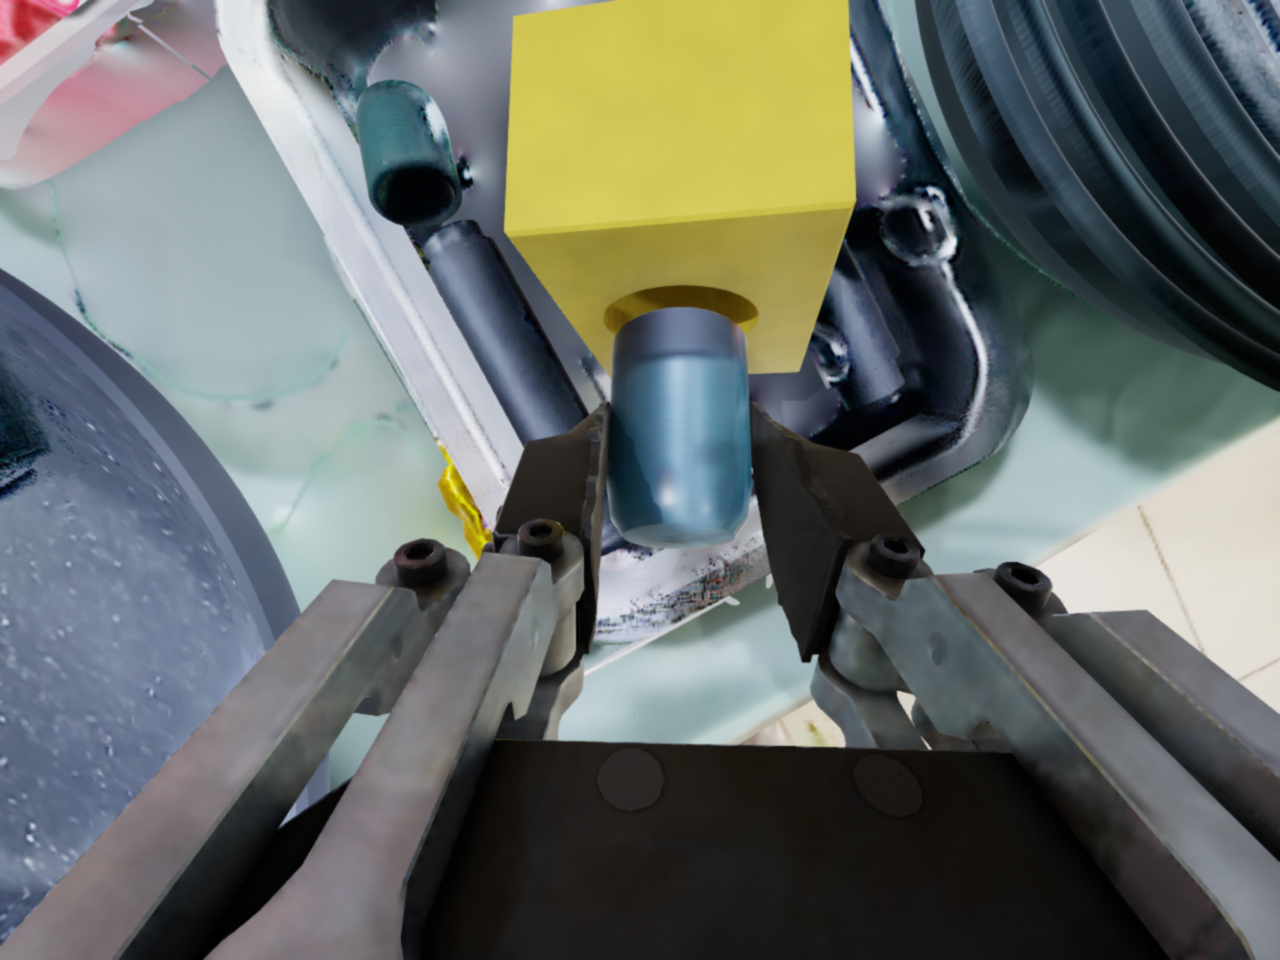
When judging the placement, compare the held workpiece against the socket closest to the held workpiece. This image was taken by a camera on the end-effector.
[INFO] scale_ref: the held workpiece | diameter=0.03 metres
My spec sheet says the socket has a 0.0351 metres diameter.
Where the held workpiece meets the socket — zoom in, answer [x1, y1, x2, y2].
[480, 180, 950, 650]
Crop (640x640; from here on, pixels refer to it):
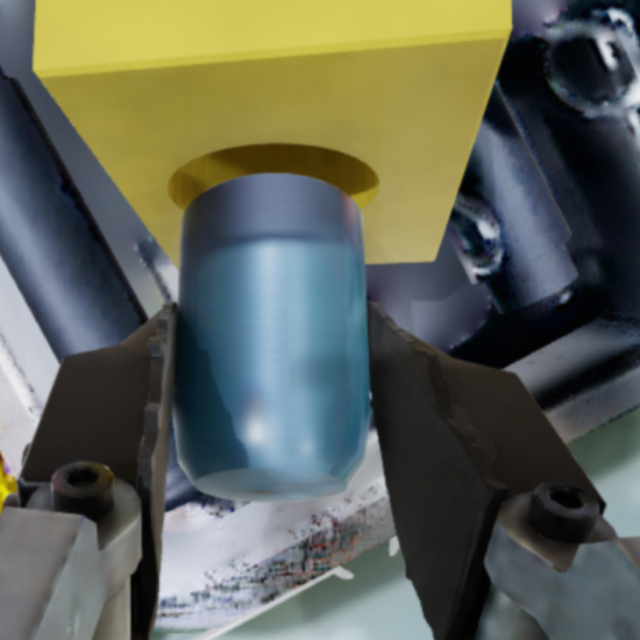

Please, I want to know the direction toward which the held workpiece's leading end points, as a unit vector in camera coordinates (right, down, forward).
[0.03, -0.95, 0.32]

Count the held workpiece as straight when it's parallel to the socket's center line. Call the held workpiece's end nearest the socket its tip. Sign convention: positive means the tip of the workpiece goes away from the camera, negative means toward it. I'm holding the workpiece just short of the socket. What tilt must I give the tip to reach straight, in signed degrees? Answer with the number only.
-11

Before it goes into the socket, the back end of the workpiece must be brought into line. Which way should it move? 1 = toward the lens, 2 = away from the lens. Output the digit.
2

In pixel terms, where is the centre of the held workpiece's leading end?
[271, 225]

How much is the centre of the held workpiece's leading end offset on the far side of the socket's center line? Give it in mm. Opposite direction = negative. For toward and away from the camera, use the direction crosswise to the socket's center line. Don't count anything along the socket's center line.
0

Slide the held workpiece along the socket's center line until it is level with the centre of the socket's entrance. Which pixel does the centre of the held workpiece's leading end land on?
[271, 191]

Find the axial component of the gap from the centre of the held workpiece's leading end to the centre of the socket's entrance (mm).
6

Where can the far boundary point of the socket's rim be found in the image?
[272, 229]

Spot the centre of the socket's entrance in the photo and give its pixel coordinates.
[272, 192]

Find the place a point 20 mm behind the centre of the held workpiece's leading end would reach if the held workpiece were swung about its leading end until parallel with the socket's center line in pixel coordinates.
[271, 343]
